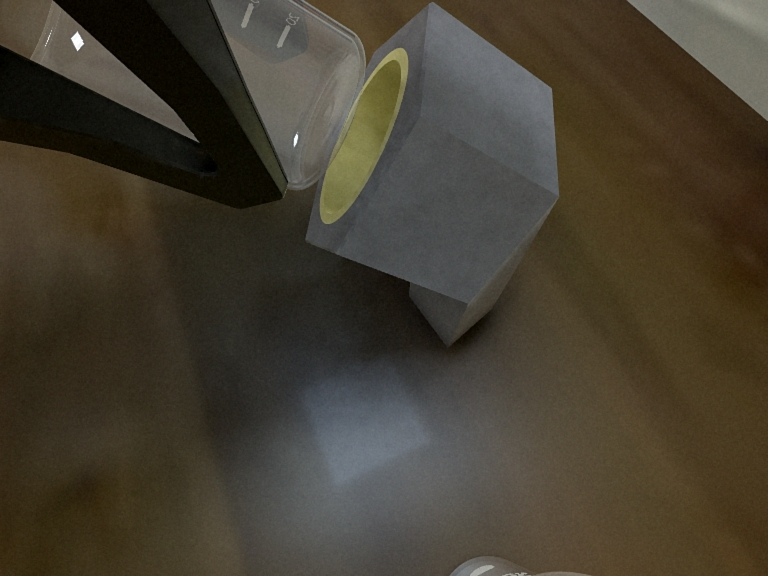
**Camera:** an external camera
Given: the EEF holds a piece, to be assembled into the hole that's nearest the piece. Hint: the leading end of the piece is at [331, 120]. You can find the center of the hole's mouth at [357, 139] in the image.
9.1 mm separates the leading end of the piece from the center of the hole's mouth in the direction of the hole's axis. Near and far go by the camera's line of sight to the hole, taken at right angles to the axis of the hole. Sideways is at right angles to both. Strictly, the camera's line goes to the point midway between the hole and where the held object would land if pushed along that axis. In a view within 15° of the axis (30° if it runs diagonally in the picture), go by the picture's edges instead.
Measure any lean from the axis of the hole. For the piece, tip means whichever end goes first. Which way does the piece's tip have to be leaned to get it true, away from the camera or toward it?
Toward
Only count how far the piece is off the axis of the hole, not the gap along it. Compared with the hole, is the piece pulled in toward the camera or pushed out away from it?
Pulled in
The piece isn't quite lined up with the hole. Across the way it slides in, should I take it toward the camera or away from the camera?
away
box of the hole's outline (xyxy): [324, 59, 401, 213]
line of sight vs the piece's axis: 75 degrees
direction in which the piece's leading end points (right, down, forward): [0.83, 0.26, 0.49]
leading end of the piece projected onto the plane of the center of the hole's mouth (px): [361, 136]
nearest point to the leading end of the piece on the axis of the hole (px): [328, 123]
